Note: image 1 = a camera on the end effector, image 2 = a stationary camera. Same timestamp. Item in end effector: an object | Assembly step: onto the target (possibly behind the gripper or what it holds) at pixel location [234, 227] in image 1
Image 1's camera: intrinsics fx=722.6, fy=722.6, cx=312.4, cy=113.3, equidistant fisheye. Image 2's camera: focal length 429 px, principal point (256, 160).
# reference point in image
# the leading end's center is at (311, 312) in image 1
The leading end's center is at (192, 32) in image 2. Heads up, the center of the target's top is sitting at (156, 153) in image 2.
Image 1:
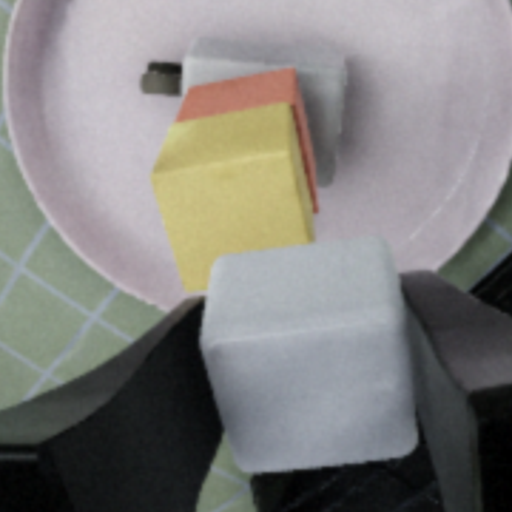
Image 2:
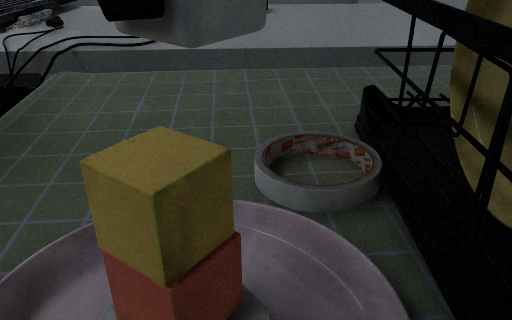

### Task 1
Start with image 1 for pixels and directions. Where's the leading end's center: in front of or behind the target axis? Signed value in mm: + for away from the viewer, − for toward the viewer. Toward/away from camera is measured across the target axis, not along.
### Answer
-1
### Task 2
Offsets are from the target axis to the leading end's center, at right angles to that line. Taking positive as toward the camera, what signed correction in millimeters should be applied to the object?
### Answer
-1 mm
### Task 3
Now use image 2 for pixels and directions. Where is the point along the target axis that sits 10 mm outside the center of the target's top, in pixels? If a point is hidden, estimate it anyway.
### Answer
(153, 124)
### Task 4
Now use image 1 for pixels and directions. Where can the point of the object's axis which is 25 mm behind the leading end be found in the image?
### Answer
(315, 400)
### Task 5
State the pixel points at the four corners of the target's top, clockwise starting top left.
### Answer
(147, 175), (290, 149), (318, 275), (185, 296)
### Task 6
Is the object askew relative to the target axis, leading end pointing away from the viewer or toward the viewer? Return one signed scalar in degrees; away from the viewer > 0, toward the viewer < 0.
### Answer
-1
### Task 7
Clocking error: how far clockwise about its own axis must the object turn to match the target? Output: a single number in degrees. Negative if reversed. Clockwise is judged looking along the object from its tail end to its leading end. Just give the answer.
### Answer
-3
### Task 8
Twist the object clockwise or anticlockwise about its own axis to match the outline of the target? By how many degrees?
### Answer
Anticlockwise, 3°
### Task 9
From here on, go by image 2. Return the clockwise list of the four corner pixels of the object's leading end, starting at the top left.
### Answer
(114, 34), (192, 18), (268, 31), (191, 52)
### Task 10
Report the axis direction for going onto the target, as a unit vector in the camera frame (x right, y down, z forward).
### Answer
[0.01, 0.88, 0.47]
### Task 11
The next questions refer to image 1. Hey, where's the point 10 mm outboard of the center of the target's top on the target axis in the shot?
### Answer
(231, 249)
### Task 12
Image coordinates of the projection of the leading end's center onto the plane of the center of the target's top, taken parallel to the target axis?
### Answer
(307, 226)
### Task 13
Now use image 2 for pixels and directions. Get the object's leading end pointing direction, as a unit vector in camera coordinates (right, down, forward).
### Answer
[0.00, 0.88, 0.48]
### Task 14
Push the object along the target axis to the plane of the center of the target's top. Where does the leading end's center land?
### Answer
(200, 137)
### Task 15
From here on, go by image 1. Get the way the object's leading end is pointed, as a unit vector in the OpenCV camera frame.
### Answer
[-0.03, -0.36, 0.93]
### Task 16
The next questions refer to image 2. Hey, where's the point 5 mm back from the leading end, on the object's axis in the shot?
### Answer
(191, 15)
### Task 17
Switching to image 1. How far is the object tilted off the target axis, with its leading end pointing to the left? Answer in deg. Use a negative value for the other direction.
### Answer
0
